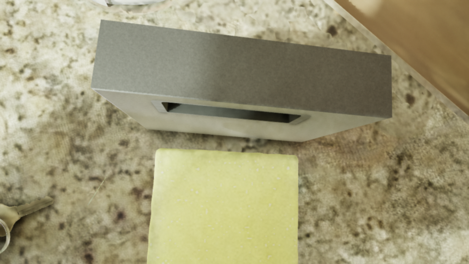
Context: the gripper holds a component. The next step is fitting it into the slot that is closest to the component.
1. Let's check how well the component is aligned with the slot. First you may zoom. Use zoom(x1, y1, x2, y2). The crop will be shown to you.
zoom(110, 24, 350, 264)
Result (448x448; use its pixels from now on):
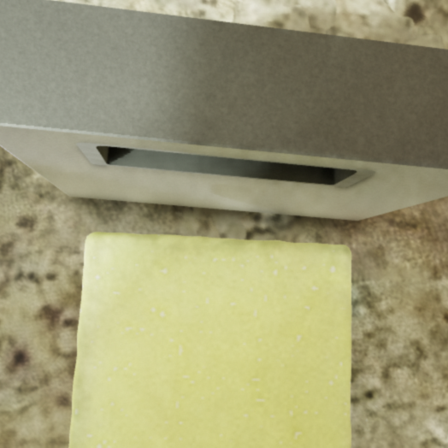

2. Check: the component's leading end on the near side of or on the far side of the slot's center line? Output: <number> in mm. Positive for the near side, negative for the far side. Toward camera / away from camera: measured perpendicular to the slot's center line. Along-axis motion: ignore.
+2

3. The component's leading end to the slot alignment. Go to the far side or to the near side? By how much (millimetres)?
2 mm to the far side

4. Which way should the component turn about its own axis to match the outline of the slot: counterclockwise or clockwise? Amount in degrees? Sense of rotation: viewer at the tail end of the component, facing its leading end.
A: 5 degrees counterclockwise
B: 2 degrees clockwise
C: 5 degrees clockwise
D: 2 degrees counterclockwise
C

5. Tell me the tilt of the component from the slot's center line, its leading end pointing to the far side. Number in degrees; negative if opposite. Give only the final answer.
+1

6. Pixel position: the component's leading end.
[219, 238]

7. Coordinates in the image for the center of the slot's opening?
[226, 167]

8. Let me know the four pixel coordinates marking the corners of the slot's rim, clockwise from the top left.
[94, 145], [361, 170], [333, 185], [106, 164]

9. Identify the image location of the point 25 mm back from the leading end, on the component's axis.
[215, 331]

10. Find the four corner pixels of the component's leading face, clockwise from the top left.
[85, 230], [351, 240], [332, 246], [104, 237]

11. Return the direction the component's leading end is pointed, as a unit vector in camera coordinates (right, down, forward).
[0.04, -0.99, 0.15]

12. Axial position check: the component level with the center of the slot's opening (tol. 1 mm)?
no

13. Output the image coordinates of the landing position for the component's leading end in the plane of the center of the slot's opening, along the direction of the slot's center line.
[224, 165]

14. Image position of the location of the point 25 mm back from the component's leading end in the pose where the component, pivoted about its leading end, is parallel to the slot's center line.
[212, 331]
